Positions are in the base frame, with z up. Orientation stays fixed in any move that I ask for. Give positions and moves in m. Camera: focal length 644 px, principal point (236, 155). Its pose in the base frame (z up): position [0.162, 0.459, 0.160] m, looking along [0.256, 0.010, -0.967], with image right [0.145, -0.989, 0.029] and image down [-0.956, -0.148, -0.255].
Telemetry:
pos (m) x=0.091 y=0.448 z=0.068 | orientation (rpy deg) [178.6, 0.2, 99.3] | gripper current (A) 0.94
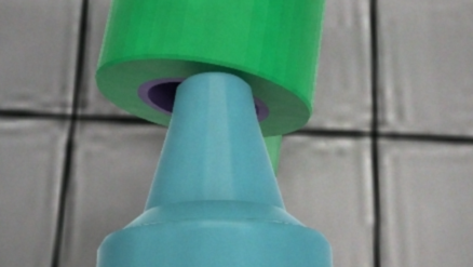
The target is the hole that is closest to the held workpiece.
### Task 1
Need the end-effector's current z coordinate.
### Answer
0.068 m
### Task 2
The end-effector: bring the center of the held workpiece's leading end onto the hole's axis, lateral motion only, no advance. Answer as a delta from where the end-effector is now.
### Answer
x=0.000 y=0.002 z=-0.014
